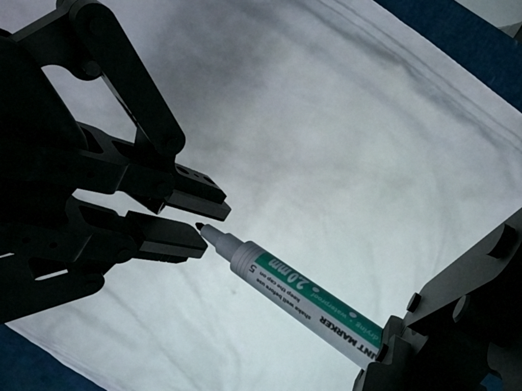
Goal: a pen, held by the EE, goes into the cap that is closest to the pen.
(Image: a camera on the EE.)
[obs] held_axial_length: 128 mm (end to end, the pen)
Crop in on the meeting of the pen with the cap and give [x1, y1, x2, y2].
[140, 150, 240, 250]
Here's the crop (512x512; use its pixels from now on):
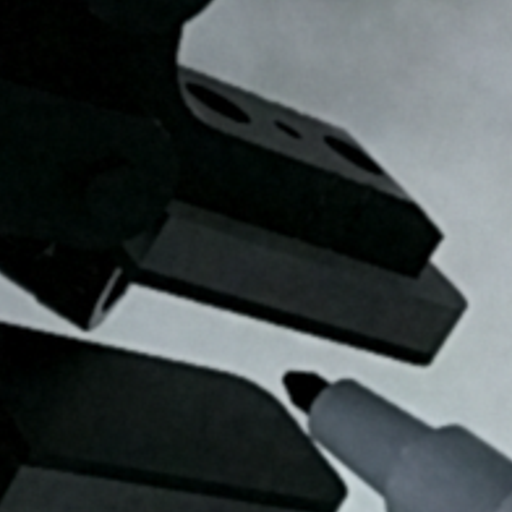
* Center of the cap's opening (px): (135,261)
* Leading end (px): (287,376)
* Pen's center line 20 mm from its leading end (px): (433,480)
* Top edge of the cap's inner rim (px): (169,210)
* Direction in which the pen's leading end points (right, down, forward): [-0.75, -0.44, 0.50]
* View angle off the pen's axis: 54 degrees
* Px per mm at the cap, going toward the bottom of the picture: 10.6
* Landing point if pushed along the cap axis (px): (125,276)
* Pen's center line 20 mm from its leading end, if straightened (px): (463,486)
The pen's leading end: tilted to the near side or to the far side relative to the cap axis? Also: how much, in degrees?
Far side, 33 degrees
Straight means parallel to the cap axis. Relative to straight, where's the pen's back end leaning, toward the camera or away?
It's leaning toward the camera.
